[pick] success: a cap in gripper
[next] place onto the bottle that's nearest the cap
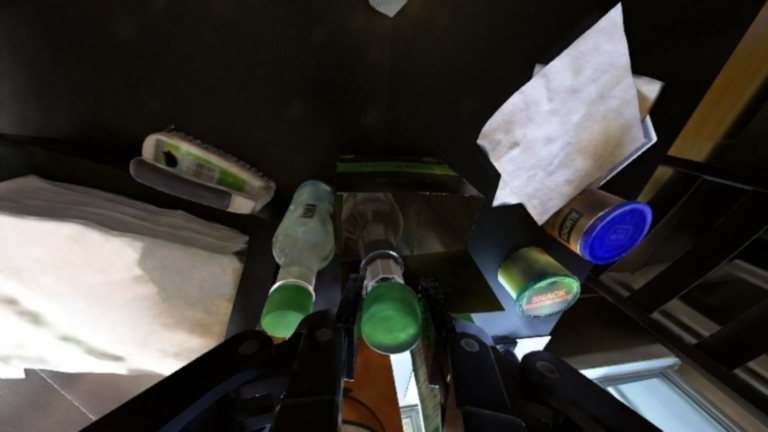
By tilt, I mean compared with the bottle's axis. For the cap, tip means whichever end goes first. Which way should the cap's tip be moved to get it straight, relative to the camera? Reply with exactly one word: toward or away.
toward
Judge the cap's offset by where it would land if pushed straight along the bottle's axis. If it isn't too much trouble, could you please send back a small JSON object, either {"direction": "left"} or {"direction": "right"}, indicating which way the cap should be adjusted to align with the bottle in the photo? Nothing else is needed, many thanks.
{"direction": "left"}
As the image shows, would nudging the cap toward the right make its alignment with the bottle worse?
Yes
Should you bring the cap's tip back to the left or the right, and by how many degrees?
The left, 8°
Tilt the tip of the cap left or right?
Left
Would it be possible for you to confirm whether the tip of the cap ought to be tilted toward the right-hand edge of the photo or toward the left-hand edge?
It ought to be tilted toward the left-hand edge.
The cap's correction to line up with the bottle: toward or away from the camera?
Away
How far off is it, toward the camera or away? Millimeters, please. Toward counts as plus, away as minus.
+4.7 mm
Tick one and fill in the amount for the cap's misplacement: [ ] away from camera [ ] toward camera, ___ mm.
Toward camera, 4.7 mm
